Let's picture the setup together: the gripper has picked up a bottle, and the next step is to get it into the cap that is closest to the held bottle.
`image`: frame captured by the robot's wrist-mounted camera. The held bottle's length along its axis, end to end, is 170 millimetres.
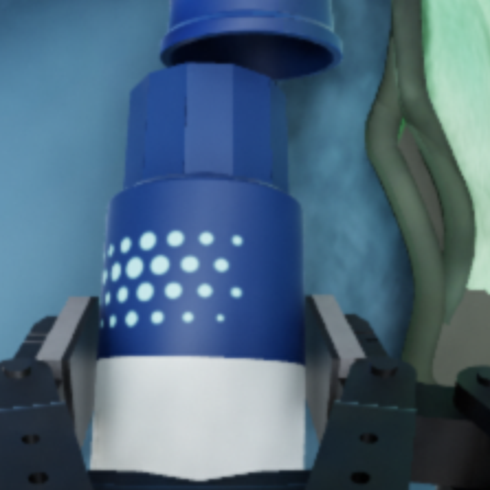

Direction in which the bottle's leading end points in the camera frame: [0.04, -0.94, 0.33]
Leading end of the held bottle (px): [207, 102]

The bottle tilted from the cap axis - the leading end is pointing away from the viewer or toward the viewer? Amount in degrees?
Away, 15°

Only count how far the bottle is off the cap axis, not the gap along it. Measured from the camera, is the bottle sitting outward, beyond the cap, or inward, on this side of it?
Outward

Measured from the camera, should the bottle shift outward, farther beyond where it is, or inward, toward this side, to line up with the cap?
Inward
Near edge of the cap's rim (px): [254, 33]
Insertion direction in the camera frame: [0.01, -1.00, 0.07]
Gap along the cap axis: 10.1 mm
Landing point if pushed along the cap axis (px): [207, 65]
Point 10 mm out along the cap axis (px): [251, 97]
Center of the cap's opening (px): [251, 60]
